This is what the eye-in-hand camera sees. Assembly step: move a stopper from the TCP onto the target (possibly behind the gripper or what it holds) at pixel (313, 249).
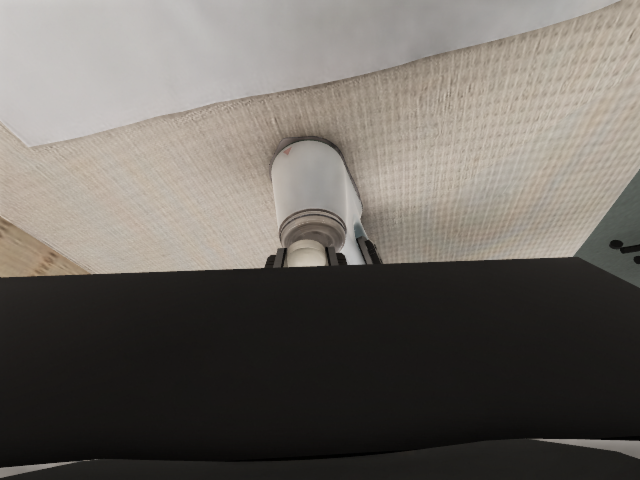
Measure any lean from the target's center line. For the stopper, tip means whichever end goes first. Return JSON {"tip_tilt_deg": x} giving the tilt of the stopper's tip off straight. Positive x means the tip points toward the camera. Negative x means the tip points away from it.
{"tip_tilt_deg": -5}

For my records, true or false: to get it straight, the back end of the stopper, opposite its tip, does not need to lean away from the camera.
False

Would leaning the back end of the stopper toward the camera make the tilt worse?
Yes

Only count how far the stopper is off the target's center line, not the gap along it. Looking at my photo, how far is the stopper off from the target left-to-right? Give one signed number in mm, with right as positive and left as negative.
-6 mm

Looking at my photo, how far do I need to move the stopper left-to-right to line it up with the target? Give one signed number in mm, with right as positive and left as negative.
+6 mm

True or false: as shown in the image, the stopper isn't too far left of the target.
False
